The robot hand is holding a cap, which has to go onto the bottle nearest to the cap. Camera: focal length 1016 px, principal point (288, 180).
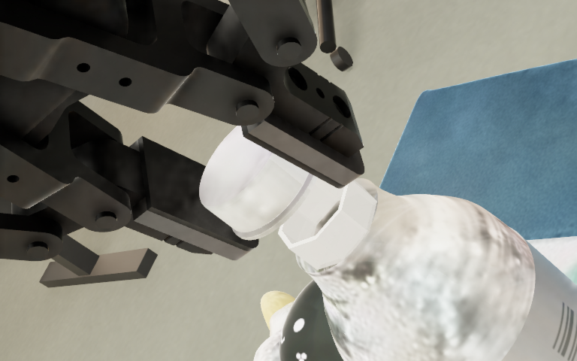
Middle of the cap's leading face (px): (277, 187)
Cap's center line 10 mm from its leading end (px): (249, 165)
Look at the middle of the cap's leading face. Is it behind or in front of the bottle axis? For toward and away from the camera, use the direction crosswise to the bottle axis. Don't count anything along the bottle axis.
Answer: In front
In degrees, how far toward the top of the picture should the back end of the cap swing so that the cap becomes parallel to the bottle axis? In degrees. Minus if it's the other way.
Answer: -1
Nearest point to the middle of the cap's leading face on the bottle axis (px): (277, 178)
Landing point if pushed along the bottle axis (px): (313, 216)
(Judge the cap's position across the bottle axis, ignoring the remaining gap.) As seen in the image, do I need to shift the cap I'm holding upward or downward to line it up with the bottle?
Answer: upward
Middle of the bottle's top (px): (313, 206)
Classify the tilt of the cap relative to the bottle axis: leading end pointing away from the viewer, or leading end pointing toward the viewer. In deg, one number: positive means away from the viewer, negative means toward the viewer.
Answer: 0
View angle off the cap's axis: 63 deg
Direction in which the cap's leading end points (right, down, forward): [0.69, 0.56, 0.46]
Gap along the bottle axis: 13 mm
